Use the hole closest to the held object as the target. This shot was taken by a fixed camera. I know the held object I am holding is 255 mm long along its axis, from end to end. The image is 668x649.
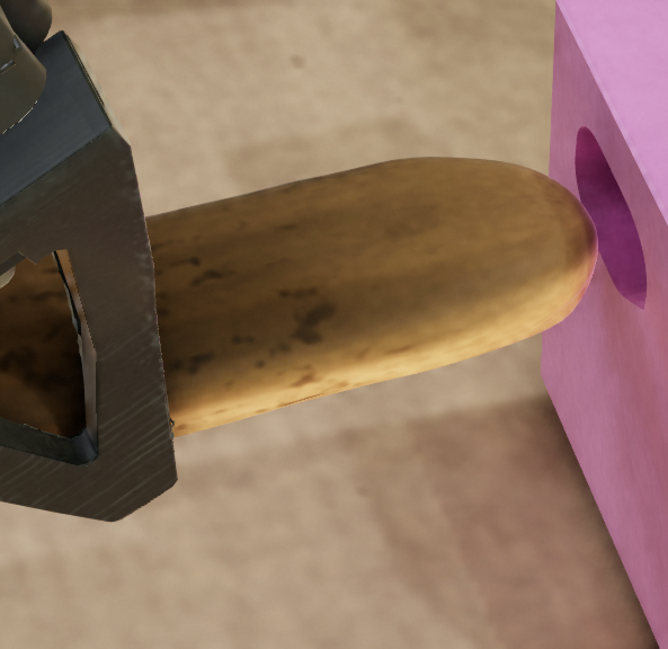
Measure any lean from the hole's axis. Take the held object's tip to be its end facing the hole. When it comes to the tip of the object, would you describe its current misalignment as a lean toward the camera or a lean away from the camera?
Away
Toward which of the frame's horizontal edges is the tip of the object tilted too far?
Toward the top edge
